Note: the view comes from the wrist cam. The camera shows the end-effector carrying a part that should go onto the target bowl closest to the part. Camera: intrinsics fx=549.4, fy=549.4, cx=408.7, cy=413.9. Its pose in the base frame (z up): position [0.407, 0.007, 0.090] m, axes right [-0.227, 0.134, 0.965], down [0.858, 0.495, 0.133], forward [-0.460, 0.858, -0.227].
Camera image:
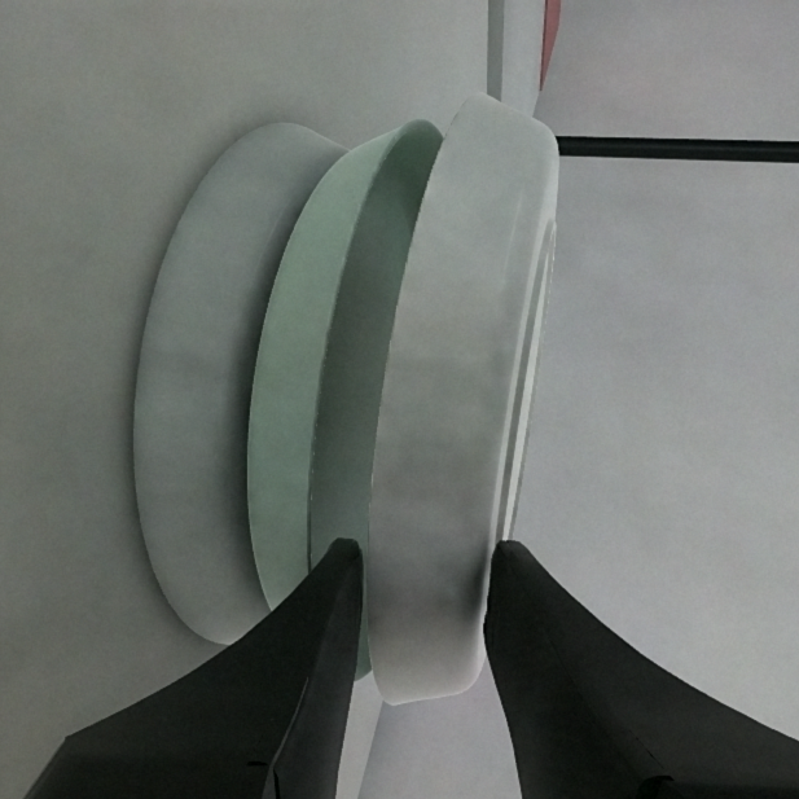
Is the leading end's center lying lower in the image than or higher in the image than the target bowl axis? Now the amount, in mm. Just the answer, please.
higher, 2.1 mm
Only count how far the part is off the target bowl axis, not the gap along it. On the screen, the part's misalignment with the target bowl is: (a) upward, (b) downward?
(a) upward
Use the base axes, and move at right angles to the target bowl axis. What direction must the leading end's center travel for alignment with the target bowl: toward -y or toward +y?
+y
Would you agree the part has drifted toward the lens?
Yes
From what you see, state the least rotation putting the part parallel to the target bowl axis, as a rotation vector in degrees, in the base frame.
[0, -1, 0]
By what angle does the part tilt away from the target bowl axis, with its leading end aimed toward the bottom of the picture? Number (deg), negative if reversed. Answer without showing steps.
-1
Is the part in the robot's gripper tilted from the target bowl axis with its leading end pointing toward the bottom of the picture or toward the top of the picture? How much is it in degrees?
up, 1°
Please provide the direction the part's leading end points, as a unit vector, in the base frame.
[-0.02, 0.00, -1.00]
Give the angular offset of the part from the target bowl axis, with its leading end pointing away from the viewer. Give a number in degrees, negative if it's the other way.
1
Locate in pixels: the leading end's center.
(459, 406)
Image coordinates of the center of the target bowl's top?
(416, 407)
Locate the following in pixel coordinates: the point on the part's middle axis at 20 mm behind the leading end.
(518, 415)
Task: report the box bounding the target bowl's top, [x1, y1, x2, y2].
[308, 120, 464, 683]
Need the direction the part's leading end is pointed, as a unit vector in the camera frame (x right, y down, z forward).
[-0.96, -0.15, 0.24]
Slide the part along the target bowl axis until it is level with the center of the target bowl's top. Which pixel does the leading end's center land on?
(411, 400)
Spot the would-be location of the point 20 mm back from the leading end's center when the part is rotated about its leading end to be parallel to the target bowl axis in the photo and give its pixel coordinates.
(518, 414)
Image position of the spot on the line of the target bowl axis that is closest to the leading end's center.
(461, 413)
